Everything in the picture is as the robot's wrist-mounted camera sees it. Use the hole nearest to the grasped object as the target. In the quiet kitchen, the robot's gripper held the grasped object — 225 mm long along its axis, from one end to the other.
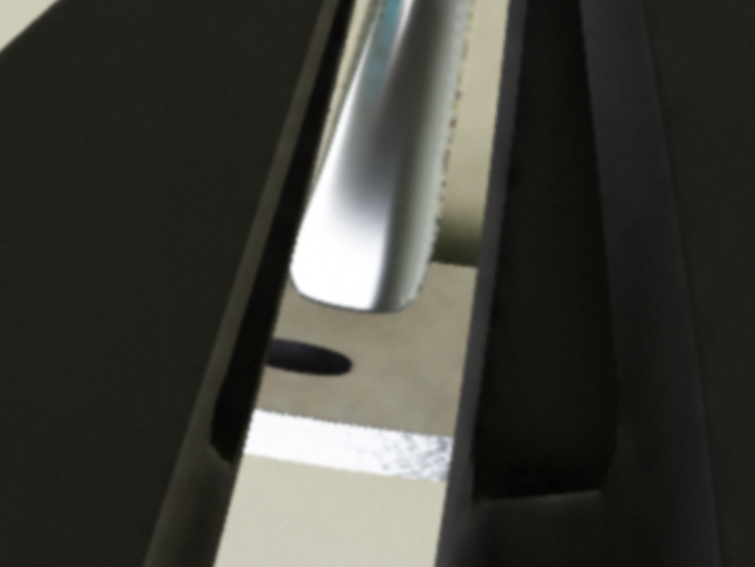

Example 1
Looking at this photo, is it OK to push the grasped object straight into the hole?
Not yet. Shift the grasped object 6.4 mm left and 4.0 mm away from the camera. Then guide it straight in.
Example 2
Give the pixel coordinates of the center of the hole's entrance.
(294, 356)
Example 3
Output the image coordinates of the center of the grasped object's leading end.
(347, 306)
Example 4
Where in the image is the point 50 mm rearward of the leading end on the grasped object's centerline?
(396, 105)
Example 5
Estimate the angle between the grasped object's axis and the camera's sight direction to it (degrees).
27 deg
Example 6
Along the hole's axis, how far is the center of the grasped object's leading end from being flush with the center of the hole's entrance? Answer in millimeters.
32.1 mm
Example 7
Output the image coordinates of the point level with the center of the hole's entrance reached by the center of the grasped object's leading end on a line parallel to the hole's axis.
(327, 385)
